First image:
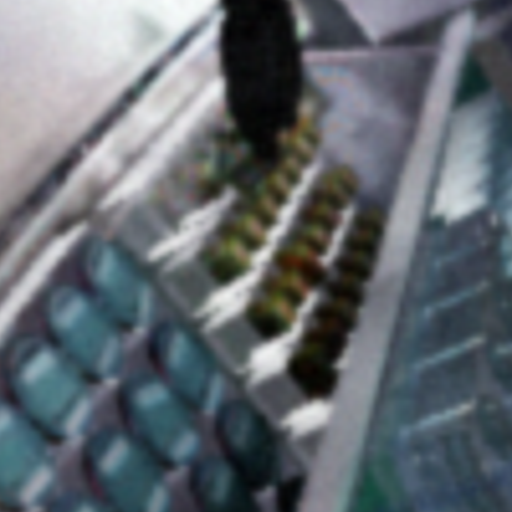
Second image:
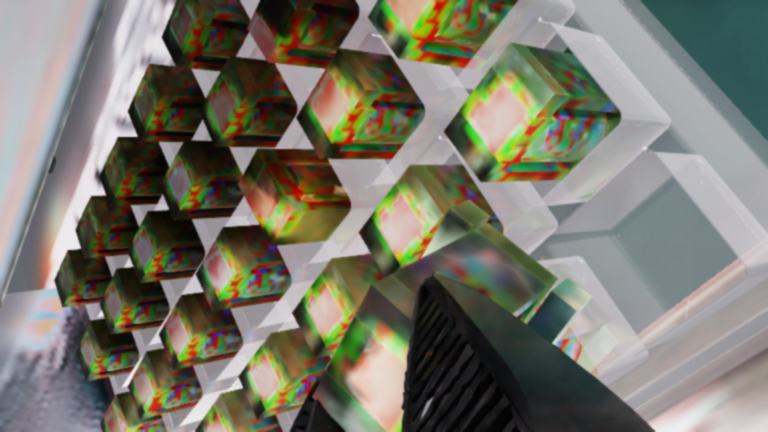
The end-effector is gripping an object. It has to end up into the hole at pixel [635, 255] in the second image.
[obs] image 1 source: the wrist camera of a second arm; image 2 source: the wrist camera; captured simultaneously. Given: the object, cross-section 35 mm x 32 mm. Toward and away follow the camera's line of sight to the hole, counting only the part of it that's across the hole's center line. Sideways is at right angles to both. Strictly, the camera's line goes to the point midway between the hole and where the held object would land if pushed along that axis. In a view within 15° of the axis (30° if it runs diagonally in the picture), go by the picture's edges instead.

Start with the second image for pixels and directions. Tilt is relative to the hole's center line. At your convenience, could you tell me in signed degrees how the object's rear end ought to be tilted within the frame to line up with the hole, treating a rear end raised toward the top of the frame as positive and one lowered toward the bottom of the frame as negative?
+13°

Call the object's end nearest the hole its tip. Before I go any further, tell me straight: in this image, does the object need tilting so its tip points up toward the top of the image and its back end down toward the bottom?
No

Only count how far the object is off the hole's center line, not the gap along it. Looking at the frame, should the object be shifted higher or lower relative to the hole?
Higher

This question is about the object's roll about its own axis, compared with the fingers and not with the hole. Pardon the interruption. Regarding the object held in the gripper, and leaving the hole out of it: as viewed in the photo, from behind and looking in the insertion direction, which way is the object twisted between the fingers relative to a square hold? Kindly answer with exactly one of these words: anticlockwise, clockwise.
anticlockwise

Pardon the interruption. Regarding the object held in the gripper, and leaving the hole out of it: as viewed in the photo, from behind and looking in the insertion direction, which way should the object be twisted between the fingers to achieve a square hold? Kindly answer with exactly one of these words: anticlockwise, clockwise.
clockwise

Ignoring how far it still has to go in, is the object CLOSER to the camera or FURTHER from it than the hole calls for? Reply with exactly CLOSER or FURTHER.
FURTHER

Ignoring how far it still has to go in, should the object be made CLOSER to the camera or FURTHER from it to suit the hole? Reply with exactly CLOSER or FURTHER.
CLOSER

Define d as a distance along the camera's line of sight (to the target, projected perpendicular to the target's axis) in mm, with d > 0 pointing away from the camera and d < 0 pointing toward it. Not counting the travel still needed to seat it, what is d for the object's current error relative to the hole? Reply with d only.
18.1

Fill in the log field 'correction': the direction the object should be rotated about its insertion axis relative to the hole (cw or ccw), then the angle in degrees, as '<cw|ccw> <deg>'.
cw 12

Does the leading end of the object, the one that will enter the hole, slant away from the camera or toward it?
away

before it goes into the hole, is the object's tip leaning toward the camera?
no

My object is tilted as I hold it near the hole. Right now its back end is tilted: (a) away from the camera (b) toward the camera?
b
